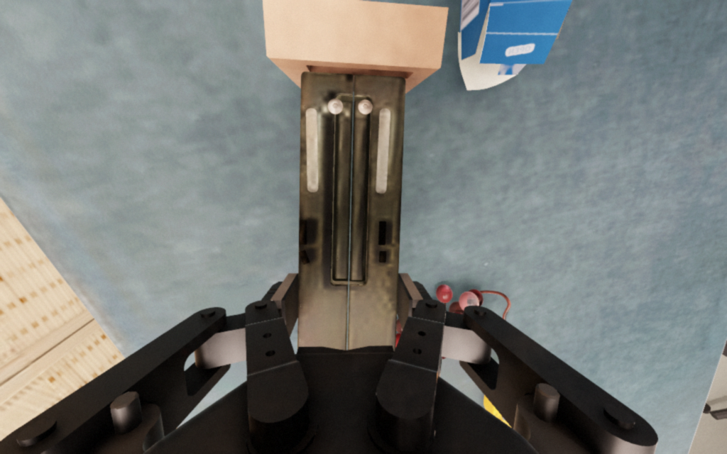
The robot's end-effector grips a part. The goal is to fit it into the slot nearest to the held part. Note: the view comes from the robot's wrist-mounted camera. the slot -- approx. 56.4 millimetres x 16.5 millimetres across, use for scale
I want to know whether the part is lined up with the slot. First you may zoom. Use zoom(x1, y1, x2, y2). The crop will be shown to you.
zoom(100, 20, 500, 420)
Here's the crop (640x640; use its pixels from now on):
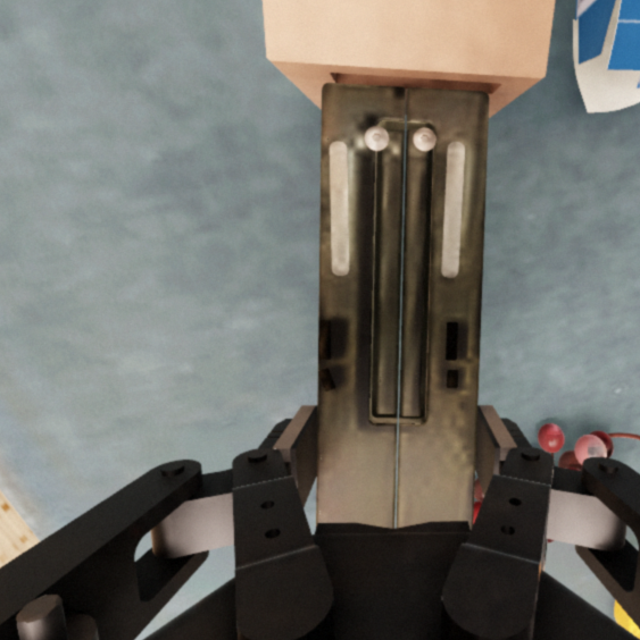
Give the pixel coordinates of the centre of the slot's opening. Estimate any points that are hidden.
(416, 84)
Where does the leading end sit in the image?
(406, 97)
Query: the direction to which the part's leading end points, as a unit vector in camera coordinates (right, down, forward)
[0.03, -1.00, -0.06]
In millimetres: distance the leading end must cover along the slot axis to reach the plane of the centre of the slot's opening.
4.2 mm
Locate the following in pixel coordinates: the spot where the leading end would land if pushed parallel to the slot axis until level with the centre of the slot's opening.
(406, 83)
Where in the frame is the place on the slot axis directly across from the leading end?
(415, 97)
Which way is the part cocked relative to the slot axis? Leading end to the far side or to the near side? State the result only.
Far side
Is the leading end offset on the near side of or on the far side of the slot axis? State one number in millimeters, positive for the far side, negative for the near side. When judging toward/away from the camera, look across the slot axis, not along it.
0.4
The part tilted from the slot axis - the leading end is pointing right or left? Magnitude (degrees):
0°
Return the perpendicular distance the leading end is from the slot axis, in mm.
3.3
